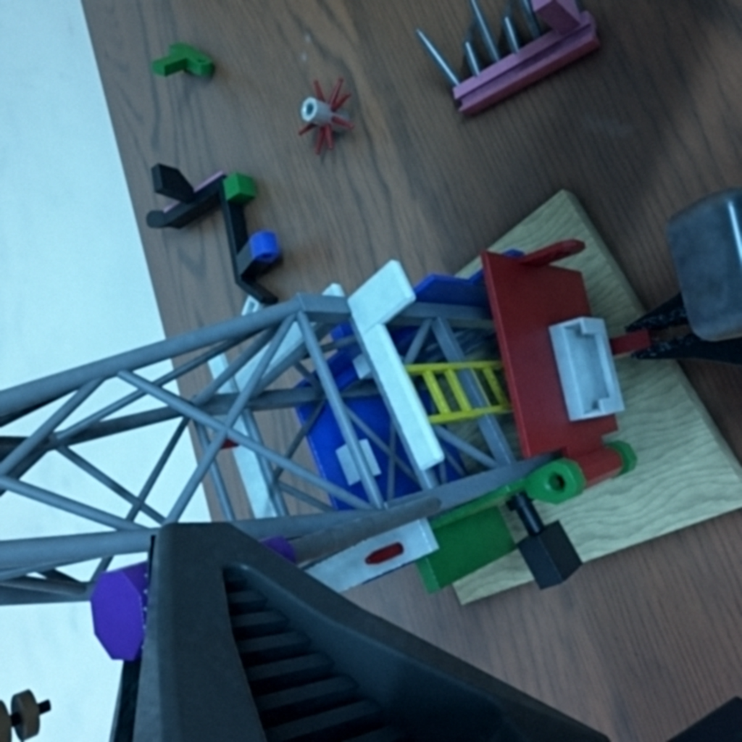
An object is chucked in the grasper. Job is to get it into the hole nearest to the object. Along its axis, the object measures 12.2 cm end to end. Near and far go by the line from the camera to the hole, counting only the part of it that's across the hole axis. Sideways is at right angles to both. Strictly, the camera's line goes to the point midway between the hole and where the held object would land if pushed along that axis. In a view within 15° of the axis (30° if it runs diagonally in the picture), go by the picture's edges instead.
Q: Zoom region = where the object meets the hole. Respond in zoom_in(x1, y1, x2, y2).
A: zoom_in(320, 380, 600, 660)
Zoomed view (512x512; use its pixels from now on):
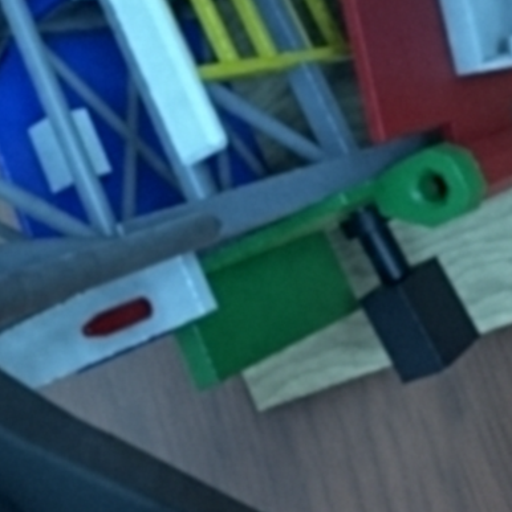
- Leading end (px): (217, 224)
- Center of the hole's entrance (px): (429, 188)
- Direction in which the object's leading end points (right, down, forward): [0.55, 0.02, 0.83]
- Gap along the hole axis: 64 mm
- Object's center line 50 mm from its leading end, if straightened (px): (26, 288)
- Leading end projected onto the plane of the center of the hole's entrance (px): (381, 168)

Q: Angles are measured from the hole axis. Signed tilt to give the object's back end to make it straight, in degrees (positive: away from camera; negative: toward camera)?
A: +9°

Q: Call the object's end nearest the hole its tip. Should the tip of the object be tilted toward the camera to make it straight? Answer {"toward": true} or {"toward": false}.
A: {"toward": true}

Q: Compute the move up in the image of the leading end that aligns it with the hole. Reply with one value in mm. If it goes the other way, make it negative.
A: -8

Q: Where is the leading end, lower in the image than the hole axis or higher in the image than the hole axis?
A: Higher

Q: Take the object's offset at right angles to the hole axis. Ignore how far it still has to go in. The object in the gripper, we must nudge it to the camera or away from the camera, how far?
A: To the camera, 9 mm.
